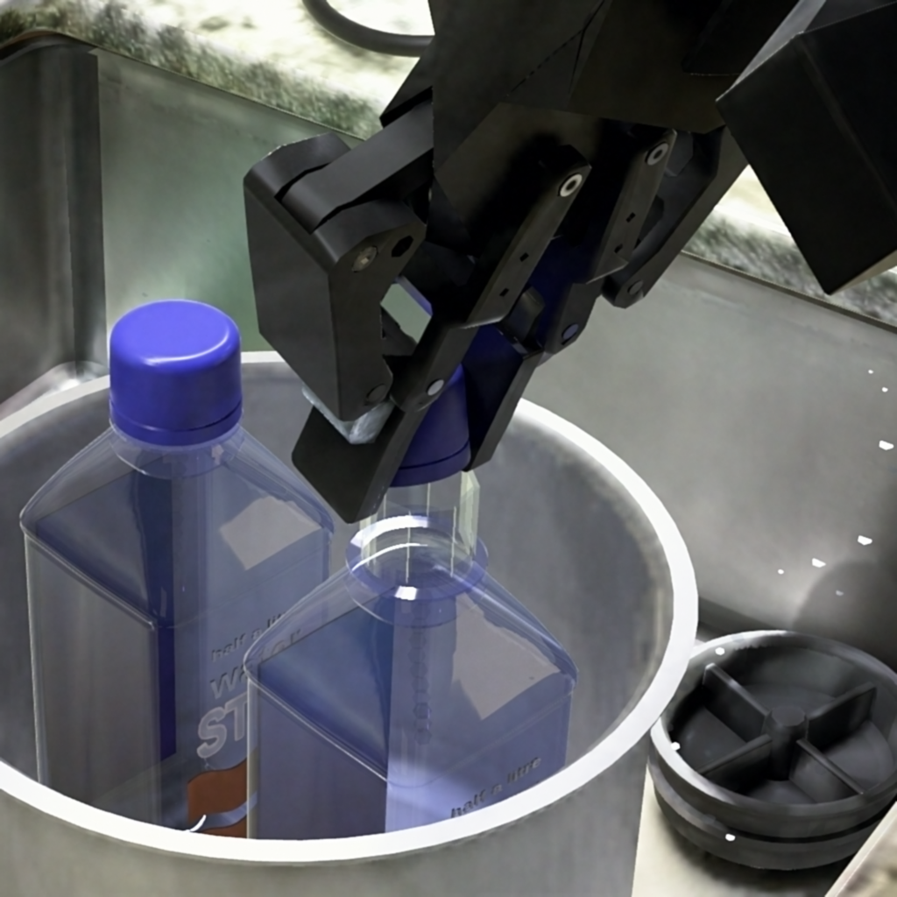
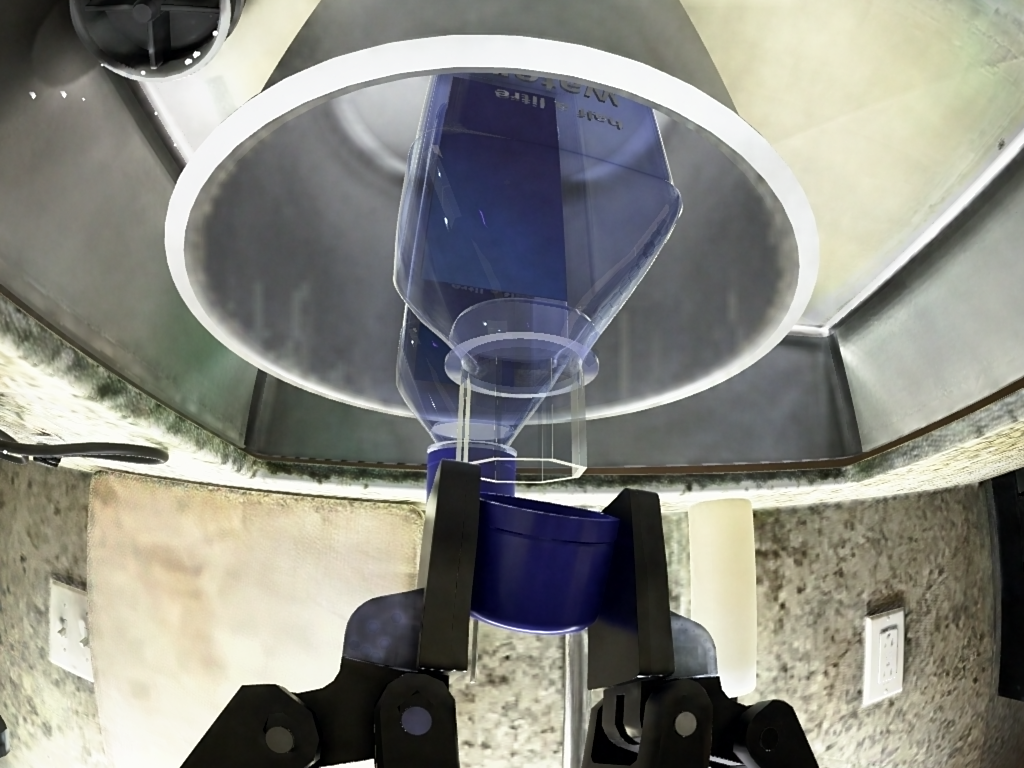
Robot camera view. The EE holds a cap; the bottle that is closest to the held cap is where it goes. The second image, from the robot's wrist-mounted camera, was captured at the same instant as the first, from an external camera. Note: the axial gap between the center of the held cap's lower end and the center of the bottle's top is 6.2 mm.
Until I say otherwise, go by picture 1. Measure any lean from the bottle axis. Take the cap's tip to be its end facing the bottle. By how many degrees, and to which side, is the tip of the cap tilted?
6° to the right

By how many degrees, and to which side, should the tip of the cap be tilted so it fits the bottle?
6° to the left

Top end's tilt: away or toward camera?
away

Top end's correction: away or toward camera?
toward

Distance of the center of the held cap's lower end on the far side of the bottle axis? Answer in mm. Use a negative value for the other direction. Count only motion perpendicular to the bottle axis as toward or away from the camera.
-2.0
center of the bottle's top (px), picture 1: (420, 479)
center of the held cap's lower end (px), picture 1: (398, 460)
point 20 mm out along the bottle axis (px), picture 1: (424, 404)
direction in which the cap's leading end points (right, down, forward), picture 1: [0.05, 0.93, 0.36]
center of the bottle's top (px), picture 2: (520, 472)
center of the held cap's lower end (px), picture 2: (541, 505)
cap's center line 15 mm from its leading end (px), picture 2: (527, 577)
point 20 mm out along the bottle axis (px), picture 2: (519, 575)
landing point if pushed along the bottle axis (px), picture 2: (541, 475)
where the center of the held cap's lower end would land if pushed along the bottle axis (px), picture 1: (397, 483)
